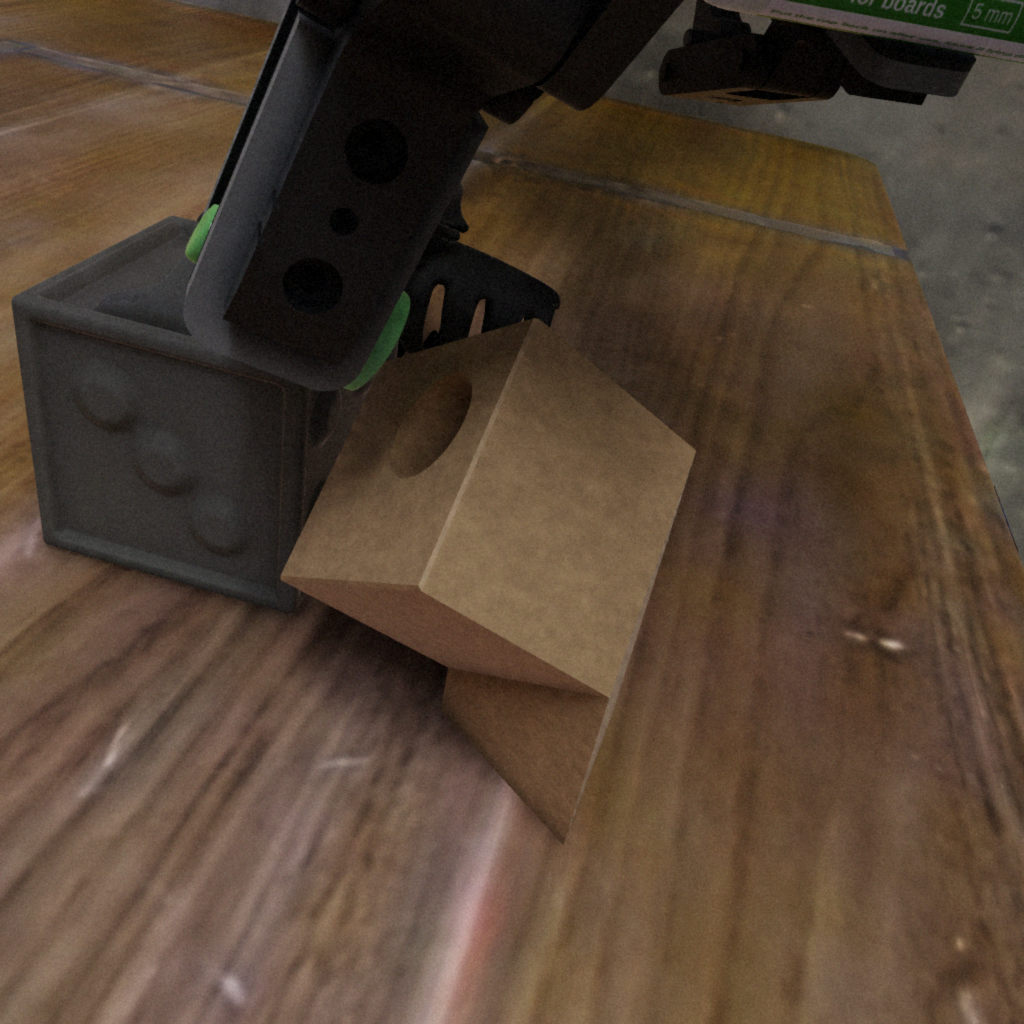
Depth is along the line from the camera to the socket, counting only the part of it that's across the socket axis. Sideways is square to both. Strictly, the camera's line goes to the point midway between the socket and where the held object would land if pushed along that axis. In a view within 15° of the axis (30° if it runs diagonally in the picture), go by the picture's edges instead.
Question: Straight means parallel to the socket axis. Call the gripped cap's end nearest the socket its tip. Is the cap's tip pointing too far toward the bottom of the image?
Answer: No

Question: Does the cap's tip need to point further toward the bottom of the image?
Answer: Yes

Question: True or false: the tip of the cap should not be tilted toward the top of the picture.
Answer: True

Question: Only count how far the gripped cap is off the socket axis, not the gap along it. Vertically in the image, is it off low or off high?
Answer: High

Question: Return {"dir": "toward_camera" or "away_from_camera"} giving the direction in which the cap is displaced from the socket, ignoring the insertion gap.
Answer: {"dir": "away_from_camera"}

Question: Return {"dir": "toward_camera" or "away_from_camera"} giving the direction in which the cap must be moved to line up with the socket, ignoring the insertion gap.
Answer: {"dir": "toward_camera"}

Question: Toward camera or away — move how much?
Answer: 3.5 mm toward the camera.

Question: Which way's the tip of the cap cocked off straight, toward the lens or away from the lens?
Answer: Toward
